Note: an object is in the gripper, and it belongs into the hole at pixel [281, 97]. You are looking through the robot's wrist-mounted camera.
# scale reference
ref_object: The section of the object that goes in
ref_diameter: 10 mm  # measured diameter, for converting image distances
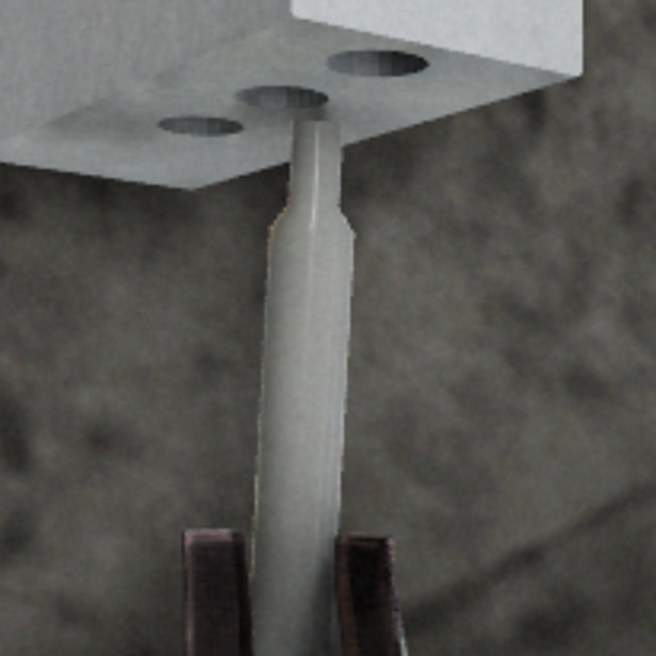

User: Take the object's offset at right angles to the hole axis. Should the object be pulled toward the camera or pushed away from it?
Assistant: pulled
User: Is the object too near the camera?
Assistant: No
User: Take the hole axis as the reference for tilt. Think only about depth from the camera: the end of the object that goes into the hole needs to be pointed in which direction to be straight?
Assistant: Away from the camera
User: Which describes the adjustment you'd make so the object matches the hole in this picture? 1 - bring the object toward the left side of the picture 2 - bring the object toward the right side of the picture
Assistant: 1
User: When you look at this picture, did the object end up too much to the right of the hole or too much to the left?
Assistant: right
